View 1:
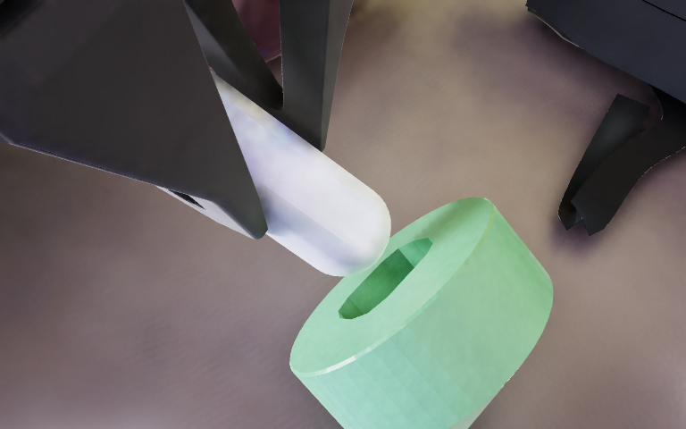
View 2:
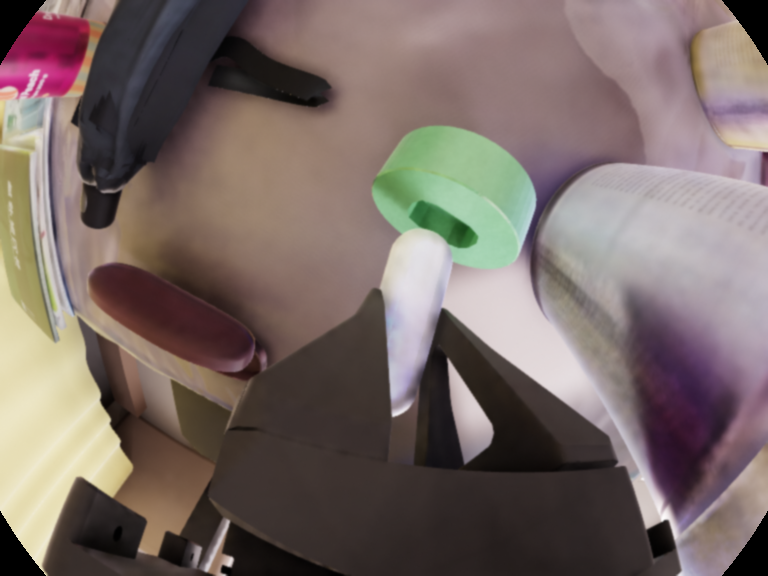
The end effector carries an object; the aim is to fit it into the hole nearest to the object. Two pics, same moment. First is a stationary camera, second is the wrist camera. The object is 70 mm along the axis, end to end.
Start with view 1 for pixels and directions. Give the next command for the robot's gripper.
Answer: Tilt the object's rear end 14° right, pivoting on its leading end. Move the object 2.7 mm left and 2.4 mm closer to the camera. Then slide it straight in.
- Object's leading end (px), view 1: (379, 253)
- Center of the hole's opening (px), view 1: (384, 277)
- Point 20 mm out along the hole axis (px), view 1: (331, 214)
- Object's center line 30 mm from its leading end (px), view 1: (279, 182)
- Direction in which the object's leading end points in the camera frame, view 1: [0.80, 0.58, 0.15]
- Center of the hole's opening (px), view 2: (441, 226)
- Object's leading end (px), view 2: (428, 232)
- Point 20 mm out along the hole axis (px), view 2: (418, 270)
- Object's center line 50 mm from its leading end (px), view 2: (392, 363)
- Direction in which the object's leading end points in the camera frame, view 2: [0.27, -0.96, 0.10]
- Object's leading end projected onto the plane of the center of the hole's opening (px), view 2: (433, 222)
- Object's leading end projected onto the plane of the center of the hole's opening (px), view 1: (391, 268)
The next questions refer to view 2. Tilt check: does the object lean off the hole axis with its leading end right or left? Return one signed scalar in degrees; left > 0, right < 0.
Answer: 13
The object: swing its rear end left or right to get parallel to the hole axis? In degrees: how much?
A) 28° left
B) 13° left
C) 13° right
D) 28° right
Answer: B
